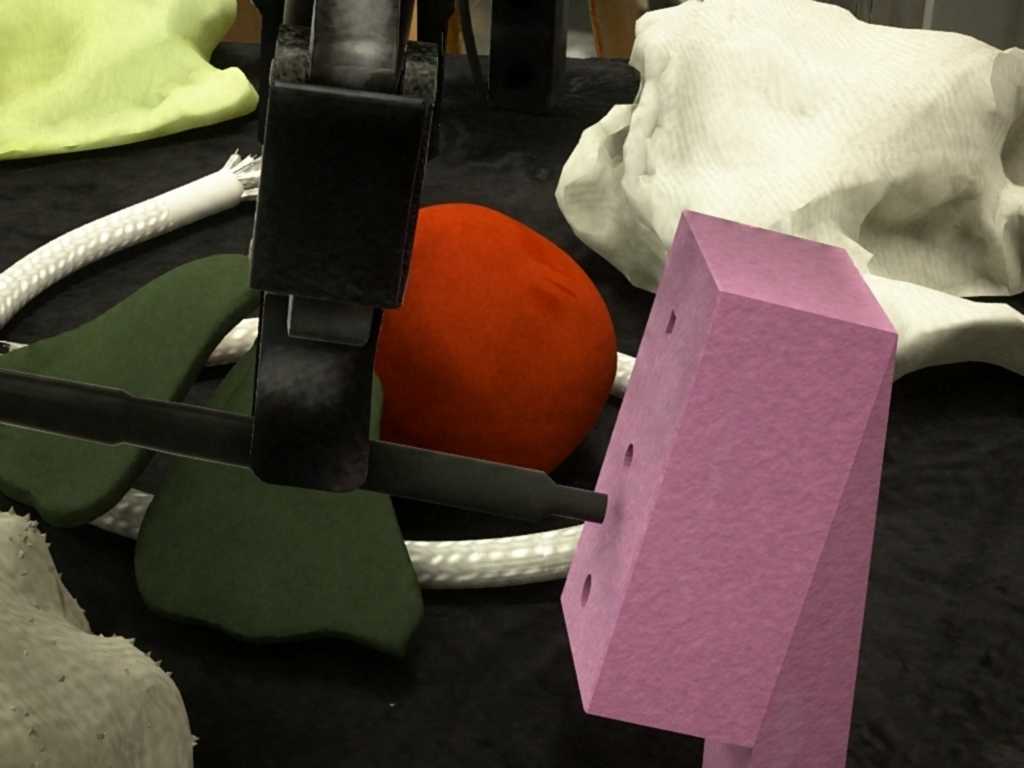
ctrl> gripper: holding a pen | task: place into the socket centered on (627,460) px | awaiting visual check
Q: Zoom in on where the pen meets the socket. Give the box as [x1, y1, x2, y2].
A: [420, 360, 670, 610]
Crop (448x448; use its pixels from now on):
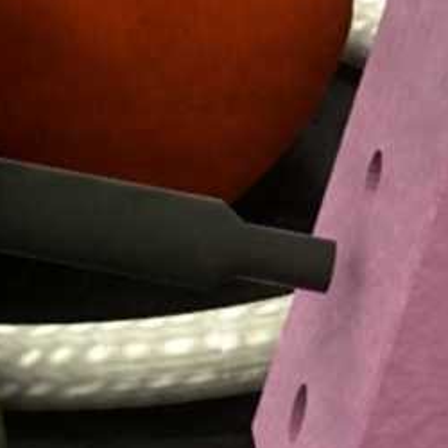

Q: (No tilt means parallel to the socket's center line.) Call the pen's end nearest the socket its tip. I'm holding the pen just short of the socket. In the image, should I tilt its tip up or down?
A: Down

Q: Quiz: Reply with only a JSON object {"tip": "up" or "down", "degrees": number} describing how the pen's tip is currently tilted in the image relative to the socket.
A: {"tip": "up", "degrees": 2}

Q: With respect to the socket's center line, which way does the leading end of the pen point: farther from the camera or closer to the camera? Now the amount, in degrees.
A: 4° closer

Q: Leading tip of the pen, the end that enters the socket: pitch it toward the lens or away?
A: Away
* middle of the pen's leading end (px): [330, 267]
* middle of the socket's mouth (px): [372, 180]
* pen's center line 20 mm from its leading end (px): [151, 233]
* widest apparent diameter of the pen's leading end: 55 px
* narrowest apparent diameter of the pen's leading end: 8 px
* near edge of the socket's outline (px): [379, 181]
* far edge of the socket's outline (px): [365, 179]
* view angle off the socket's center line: 77°
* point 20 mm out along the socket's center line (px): [197, 140]
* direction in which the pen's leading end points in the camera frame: [0.98, 0.19, 0.11]
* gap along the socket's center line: 2.7 mm
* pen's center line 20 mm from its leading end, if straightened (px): [154, 227]
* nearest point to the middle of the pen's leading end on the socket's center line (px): [348, 175]
